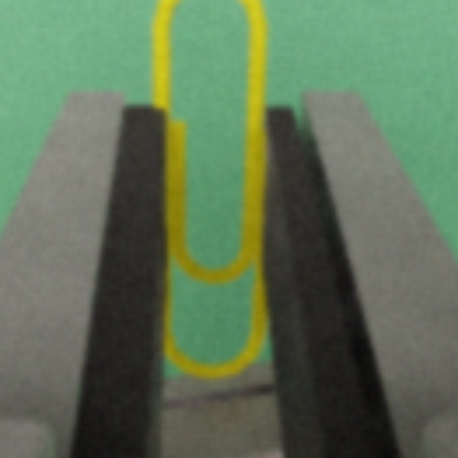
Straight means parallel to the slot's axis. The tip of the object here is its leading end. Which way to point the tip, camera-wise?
Toward the camera.

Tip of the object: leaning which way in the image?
Left

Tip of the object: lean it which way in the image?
Right
